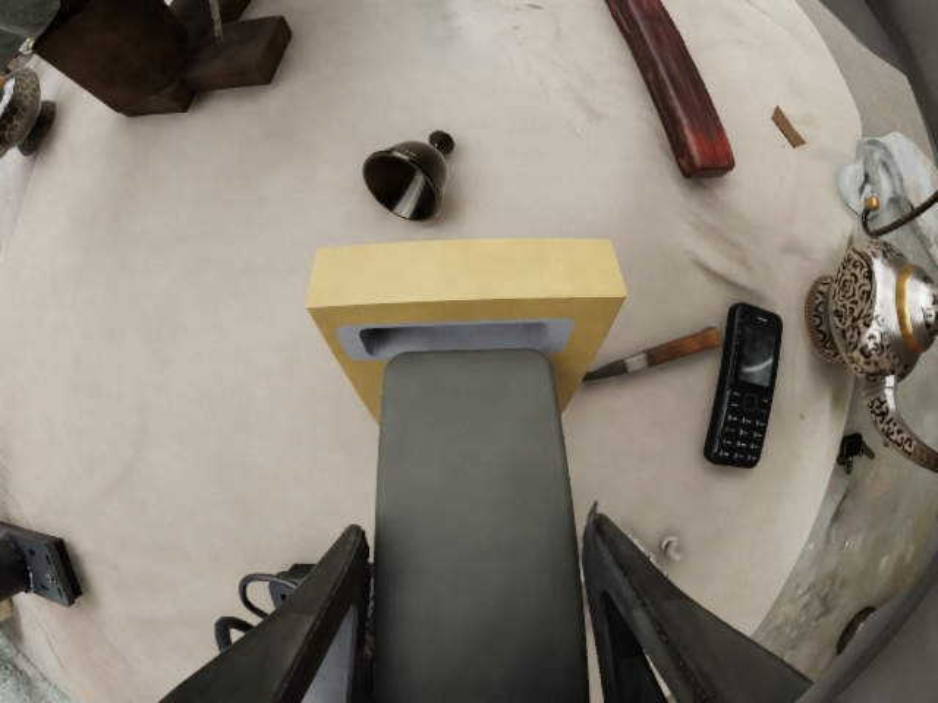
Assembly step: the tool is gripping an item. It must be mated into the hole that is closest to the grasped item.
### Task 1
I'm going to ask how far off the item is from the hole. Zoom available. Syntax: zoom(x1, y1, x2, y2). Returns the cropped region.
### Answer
zoom(250, 193, 760, 703)
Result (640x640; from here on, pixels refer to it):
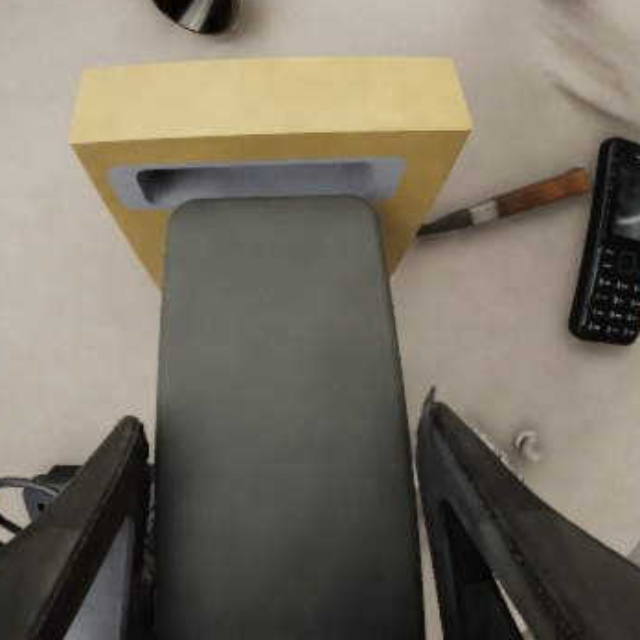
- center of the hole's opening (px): (256, 185)
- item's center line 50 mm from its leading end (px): (280, 395)
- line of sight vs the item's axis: 57°
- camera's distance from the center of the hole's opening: 13.1 cm
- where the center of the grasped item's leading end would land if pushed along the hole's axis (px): (272, 198)
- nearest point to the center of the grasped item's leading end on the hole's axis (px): (256, 191)
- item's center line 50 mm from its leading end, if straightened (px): (279, 398)
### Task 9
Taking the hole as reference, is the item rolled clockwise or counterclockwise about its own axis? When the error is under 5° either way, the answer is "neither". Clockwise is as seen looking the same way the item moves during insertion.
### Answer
neither
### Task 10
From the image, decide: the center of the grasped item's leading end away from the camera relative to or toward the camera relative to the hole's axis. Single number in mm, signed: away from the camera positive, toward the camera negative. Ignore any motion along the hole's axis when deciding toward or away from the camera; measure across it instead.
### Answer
7.6
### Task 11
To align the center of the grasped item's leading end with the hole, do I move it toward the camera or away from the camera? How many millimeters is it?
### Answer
toward, 7.6 mm
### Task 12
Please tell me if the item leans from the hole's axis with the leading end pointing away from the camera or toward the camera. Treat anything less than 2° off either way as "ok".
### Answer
away
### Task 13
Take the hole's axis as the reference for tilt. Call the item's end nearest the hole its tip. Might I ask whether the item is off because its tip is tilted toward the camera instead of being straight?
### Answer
No
